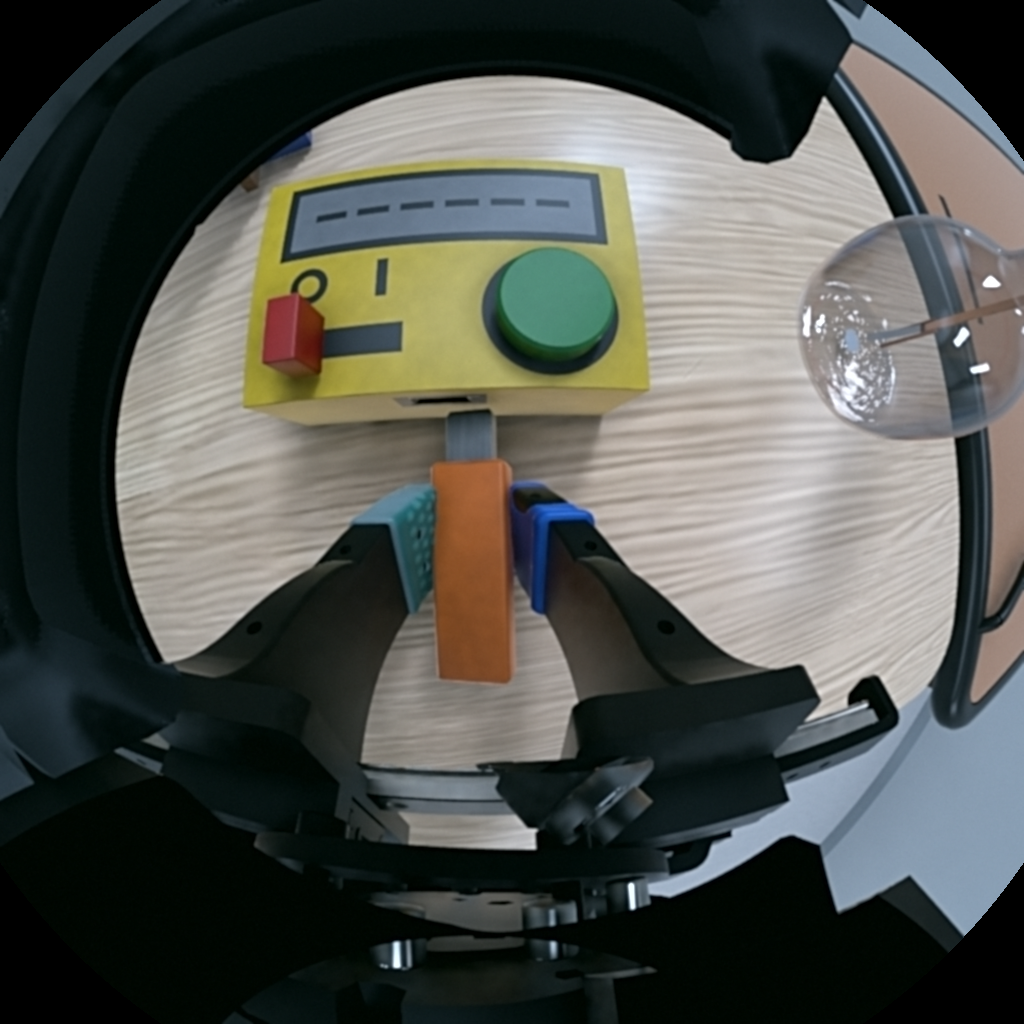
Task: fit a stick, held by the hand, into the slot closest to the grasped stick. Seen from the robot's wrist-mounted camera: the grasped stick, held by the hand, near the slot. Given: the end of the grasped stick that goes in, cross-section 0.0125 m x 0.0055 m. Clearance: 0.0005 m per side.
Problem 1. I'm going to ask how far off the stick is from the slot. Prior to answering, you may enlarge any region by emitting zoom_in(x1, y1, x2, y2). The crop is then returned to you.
zoom_in(360, 350, 610, 600)
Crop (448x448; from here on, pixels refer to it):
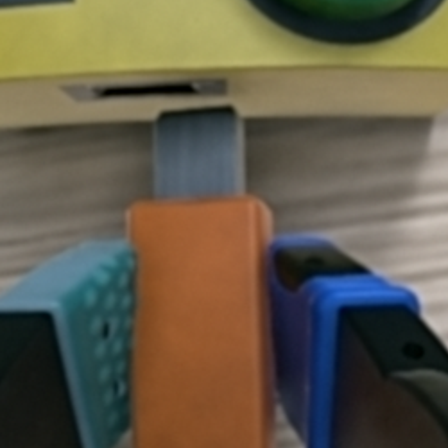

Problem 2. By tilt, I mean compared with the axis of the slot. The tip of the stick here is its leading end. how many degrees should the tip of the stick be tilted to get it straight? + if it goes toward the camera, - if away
+7°

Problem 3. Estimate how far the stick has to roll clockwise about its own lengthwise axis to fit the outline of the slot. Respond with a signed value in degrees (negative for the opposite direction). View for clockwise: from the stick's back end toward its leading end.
14

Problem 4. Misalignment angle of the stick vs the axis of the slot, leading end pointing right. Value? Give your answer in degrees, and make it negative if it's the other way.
1

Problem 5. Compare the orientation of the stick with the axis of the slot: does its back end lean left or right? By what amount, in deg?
1° left

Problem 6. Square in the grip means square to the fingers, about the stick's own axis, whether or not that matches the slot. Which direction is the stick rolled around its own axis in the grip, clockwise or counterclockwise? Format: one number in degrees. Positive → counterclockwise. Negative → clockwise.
12

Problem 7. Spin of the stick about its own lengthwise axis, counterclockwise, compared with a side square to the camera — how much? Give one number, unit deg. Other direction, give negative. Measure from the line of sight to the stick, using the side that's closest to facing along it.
16
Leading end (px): [199, 110]
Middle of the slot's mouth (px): [146, 90]
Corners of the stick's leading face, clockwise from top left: [153, 109], [235, 101], [243, 111], [165, 118]
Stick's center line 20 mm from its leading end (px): [200, 242]
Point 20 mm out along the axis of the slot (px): [149, 224]
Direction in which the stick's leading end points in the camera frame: [-0.02, -1.00, 0.04]
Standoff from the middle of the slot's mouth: 0.003 m
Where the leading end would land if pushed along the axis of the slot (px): [198, 90]
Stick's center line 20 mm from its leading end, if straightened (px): [202, 243]
